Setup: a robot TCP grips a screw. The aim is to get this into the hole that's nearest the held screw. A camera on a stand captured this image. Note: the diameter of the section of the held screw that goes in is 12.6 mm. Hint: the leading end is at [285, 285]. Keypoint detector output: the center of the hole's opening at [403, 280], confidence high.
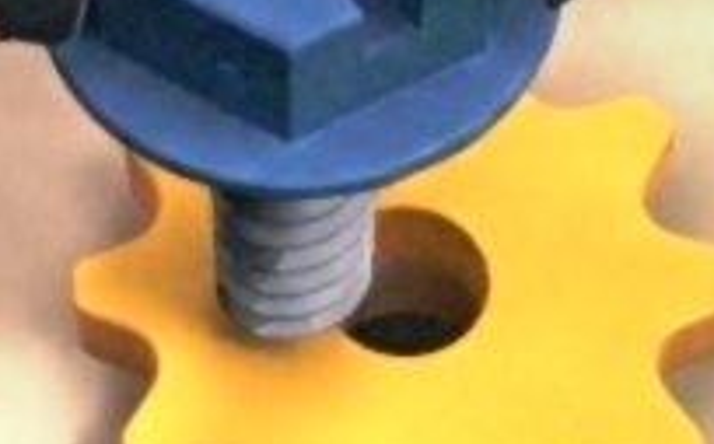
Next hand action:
Move the screw 9.4 mm right and 1.6 mm farther from the camera. Then push it straight in.
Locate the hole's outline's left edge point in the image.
[319, 278]
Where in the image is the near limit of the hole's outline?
[403, 356]
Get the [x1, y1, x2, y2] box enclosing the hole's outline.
[319, 206, 487, 356]
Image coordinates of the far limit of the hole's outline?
[403, 206]
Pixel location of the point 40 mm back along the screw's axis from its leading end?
[285, 24]
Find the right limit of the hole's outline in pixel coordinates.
[488, 282]
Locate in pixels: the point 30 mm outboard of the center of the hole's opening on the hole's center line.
[414, 93]
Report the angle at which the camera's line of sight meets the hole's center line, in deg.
26°
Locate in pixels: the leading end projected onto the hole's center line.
[404, 270]
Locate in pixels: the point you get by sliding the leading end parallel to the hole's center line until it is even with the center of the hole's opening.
[286, 295]
